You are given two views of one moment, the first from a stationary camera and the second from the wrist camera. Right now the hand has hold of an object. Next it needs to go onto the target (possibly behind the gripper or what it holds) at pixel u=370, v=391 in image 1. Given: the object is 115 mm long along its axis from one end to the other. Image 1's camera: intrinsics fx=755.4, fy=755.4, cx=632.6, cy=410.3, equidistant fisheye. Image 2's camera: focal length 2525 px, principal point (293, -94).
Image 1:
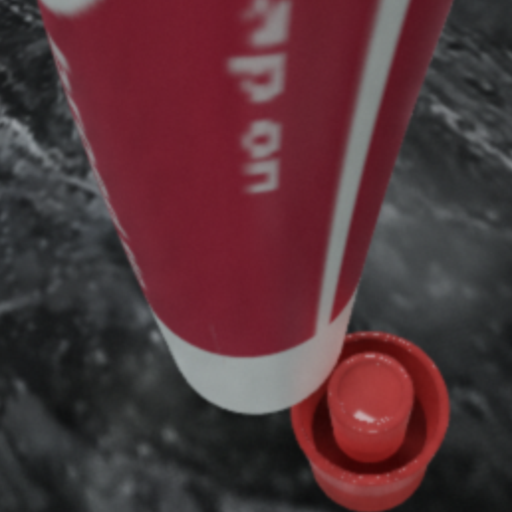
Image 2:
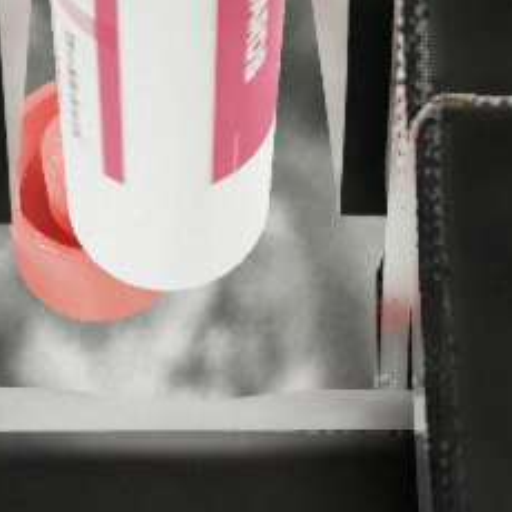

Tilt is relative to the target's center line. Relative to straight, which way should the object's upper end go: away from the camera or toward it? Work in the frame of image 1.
Its upper end should go away from the camera.
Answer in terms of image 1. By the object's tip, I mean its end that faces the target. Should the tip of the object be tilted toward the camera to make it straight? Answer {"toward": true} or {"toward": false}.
{"toward": true}
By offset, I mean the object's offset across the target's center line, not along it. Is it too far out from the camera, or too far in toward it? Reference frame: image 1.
Too far out from the camera, 3.9 mm.
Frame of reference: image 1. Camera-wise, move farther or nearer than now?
Nearer
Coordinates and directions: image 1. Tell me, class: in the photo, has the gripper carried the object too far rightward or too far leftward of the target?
It has carried it too far leftward.
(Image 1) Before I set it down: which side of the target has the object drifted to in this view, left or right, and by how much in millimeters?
Left, 10.7 millimeters
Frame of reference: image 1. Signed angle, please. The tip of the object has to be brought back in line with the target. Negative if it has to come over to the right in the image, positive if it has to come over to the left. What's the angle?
-4°
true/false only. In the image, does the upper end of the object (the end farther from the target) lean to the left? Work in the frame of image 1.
false
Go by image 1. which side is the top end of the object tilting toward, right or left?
right
